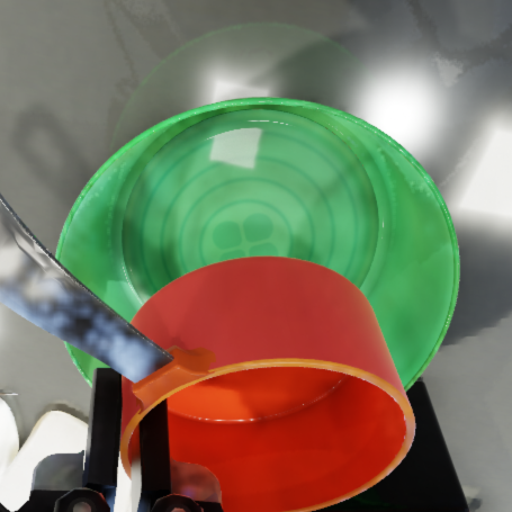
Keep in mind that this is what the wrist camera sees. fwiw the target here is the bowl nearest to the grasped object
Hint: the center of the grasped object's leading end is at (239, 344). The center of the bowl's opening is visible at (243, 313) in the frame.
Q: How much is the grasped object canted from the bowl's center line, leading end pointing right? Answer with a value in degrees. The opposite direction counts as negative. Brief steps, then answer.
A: Leading end at (239, 344)
30 mm back along its center line: (253, 433)
If it were straight, that would be at (237, 412)
The difference has a component of 16.3 px right
At about 4.0 px/mm, that's 16.3 / 4.0 = 4.1 mm
Its back end leans asin(4.1 / 30) = 8° that way, so its leading end points left
Answer: -8
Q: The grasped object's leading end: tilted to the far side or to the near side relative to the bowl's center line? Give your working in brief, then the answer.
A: If it were straight, the grasped object would be seen about 34° from end-on
It's seen about 50° from end-on
Its back end leans 50 - 34 = 16° to the far side, so its leading end points to the near side
Answer: near side
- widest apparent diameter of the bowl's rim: 396 px
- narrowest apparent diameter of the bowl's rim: 346 px
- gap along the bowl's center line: 15.4 mm
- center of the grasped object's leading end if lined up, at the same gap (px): (242, 342)
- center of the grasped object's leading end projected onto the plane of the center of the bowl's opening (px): (240, 315)
